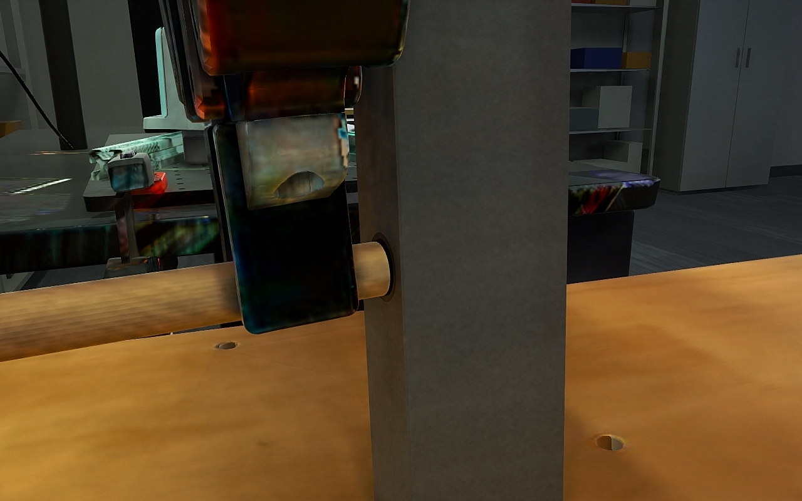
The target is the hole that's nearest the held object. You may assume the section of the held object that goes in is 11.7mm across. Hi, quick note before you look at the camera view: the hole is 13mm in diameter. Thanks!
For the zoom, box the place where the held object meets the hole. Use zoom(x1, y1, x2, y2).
zoom(340, 210, 450, 320)
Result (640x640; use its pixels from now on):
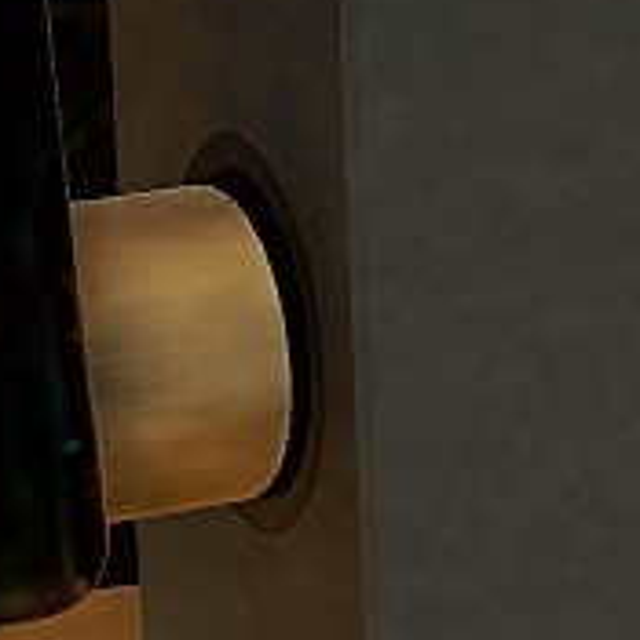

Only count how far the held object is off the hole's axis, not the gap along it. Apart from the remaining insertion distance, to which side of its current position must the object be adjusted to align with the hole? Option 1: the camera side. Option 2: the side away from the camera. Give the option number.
2

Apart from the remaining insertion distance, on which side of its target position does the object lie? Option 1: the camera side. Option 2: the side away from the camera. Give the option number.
1

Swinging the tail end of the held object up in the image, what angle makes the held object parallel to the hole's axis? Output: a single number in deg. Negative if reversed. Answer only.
1

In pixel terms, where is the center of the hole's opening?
(245, 333)

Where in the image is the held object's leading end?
(240, 339)

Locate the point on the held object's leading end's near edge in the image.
(293, 332)

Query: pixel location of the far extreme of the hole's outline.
(188, 341)

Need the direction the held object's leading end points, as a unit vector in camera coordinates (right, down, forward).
[0.92, -0.14, 0.36]

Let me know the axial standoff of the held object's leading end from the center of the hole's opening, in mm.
2.6 mm

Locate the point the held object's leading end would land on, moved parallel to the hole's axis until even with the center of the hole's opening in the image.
(305, 330)
